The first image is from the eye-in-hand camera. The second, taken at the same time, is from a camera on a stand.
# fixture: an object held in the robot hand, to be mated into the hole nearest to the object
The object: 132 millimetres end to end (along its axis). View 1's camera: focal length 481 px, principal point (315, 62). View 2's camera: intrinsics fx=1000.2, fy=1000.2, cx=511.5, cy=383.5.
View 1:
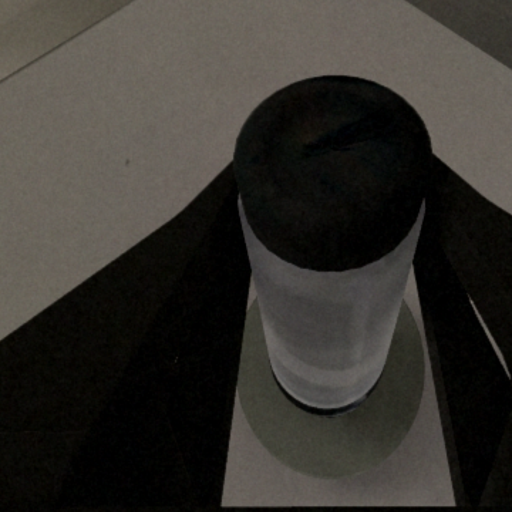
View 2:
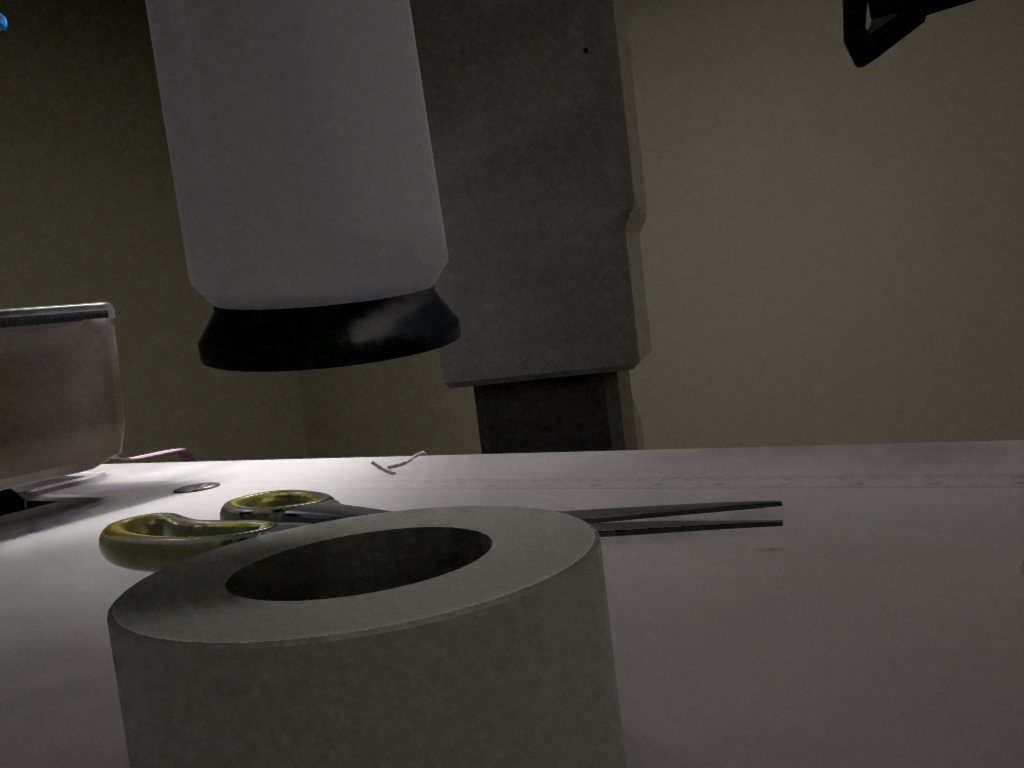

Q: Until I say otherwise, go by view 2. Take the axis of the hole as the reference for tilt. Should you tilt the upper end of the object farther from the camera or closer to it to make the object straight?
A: farther
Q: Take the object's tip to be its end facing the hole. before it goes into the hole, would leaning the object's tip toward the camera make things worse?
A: no
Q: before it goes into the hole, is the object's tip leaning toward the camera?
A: no
